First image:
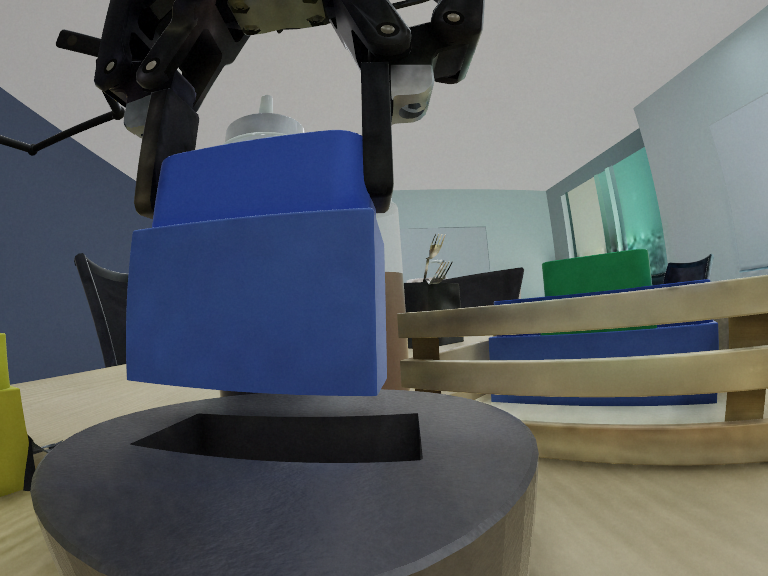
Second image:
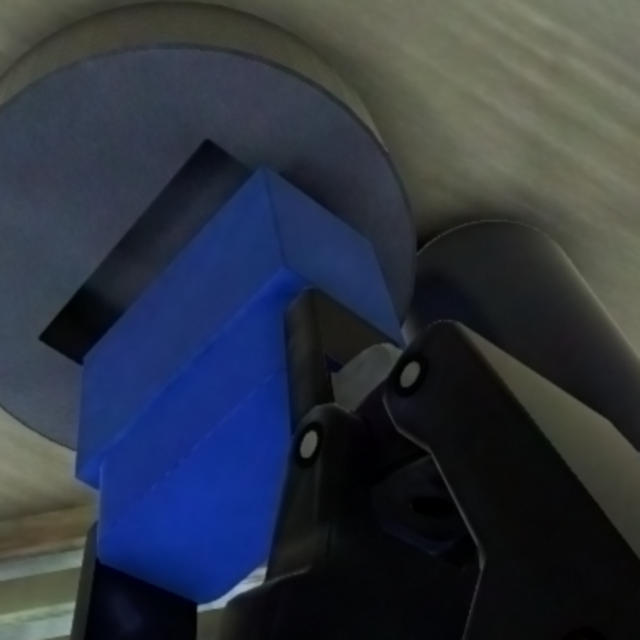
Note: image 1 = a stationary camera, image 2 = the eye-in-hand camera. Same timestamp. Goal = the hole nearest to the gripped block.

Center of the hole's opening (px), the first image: [279, 434]
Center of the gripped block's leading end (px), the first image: [258, 382]
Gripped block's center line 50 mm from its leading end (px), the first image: [262, 191]
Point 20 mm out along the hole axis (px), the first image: [270, 349]
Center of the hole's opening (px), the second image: [174, 281]
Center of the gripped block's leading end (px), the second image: [222, 302]
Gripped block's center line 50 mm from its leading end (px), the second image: [241, 462]
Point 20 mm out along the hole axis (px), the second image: [175, 328]
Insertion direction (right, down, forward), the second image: [-0.03, -0.48, 0.88]
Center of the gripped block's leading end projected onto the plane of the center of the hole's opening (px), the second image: [220, 277]
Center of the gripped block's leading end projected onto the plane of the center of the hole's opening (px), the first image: [263, 425]
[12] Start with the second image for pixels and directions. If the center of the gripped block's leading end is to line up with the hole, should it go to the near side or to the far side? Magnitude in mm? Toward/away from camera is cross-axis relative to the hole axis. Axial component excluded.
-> Far side, 0.3 mm
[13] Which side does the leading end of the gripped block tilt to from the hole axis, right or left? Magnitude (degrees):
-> Left, 1 degree
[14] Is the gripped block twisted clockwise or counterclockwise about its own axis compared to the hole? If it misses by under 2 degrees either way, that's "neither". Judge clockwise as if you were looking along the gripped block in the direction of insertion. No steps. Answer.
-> neither
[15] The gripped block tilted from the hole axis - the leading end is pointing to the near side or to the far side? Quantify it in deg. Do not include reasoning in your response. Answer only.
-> Near side, 4 degrees
